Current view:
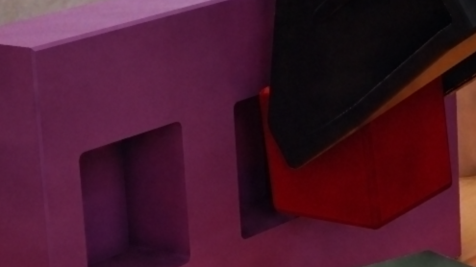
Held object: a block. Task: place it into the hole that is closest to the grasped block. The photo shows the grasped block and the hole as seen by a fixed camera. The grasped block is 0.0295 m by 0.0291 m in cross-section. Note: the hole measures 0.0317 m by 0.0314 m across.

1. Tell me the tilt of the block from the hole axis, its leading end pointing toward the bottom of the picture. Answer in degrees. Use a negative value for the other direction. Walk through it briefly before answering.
Leading end at (304, 132)
30 mm back along its center line: (410, 146)
If it were straight, that would be at (413, 146)
The difference has a component of 0.2 px toward the top of the picture
At about 4.59 px/mm, that's 0.2 / 4.59 = 0.0 mm
Its back end leans asin(0.0 / 30) = 0° that way
Answer: 0

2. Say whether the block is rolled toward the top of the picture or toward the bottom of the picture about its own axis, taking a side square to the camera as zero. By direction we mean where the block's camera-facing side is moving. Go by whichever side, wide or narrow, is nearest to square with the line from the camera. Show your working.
Across its leading end, its midline runs from (296, 71) to (312, 191)
Square to the camera, that would run from (313, 68) to (296, 195)
So it's rolled about 23° toward the bottom of the picture
Answer: Down

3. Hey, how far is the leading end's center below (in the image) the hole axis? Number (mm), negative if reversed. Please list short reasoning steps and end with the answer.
Leading end at (304, 132), hole at (281, 156)
Gap along the axis ≈ 3.1 mm
Pushed straight in, it lands at (293, 130)
Its miss has a component of 27.2 px toward the top of the picture
Scale that way ≈ 4.38 px/mm
Offset = 27.2 / 4.38 = 6.2 mm
Answer: -6.2

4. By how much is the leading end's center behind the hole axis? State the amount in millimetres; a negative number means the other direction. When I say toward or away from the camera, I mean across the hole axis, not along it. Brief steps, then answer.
Leading end at (304, 132), hole at (281, 156)
Gap along the axis ≈ 3.1 mm
Pushed straight in, it lands at (293, 130)
Its miss has a component of 9.0 px away from the viewer
Scale that way ≈ 2.67 px/mm
Offset = 9.0 / 2.67 = 3.4 mm
Answer: 3.4

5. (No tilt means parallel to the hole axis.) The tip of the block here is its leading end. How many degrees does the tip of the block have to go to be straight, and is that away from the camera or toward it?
2°, toward the camera

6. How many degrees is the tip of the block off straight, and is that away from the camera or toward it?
2°, away from the camera

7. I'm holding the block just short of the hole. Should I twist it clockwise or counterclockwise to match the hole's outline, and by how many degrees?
Clockwise, 6 degrees.
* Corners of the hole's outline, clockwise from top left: (233, 103), (319, 74), (326, 205), (241, 240)
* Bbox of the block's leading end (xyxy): [255, 52, 350, 213]
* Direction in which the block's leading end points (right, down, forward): [-0.75, -0.11, 0.66]
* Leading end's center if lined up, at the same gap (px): (291, 157)
